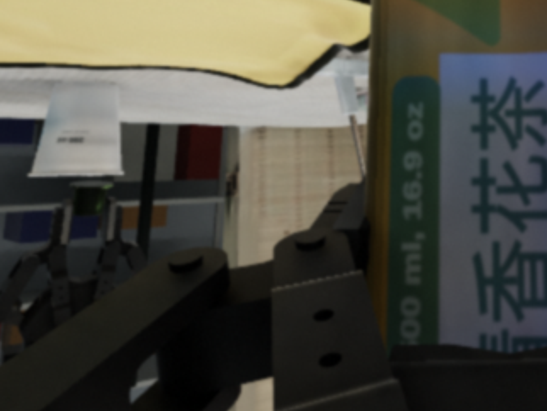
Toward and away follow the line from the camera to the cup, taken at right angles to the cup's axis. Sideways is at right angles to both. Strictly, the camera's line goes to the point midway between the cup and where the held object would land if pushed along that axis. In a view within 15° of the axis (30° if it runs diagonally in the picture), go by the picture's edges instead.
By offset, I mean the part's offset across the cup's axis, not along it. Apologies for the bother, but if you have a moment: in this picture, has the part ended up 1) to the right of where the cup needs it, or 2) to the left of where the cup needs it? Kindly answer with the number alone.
1

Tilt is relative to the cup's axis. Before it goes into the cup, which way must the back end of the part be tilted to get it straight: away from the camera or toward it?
The back end must be tilted 10° toward the camera.

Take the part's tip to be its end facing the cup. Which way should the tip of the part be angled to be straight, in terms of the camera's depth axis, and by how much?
Away from the camera, 10°
